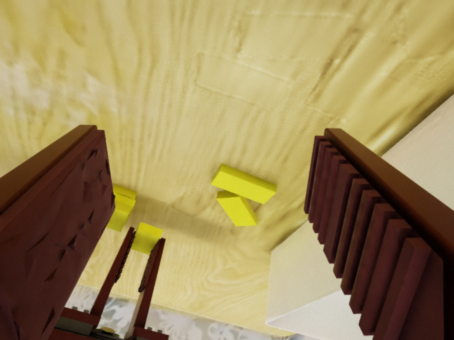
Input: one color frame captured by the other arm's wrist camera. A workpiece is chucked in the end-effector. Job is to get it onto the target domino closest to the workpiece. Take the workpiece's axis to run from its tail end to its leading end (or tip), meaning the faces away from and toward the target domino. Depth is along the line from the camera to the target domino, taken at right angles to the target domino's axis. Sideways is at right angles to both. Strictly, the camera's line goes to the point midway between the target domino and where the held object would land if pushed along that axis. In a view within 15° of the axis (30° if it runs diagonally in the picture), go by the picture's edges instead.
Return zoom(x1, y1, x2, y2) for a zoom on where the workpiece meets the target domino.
zoom(70, 150, 250, 330)
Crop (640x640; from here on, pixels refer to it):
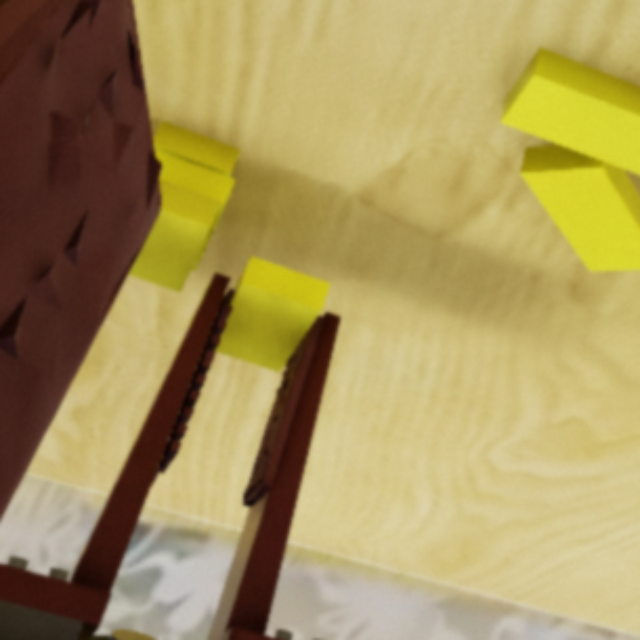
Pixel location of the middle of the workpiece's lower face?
(271, 304)
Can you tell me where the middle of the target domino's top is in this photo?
(155, 248)
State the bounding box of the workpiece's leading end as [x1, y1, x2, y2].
[217, 255, 330, 347]
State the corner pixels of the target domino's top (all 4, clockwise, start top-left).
(126, 196), (212, 227), (181, 293), (105, 267)
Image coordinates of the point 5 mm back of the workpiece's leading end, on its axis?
(264, 322)
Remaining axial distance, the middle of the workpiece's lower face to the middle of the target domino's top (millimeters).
3.9 mm
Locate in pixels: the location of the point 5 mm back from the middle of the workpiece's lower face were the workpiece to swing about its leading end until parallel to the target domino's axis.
(264, 322)
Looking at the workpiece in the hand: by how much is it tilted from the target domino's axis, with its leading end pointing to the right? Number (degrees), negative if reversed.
0
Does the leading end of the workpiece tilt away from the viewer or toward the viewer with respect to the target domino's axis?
Away
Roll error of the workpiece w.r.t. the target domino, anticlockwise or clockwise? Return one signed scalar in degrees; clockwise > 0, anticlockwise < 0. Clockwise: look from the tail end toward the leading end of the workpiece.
-1
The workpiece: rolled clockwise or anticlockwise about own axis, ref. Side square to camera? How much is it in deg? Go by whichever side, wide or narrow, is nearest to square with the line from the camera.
4 degrees clockwise
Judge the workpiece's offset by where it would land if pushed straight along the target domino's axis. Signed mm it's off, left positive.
-31.6 mm
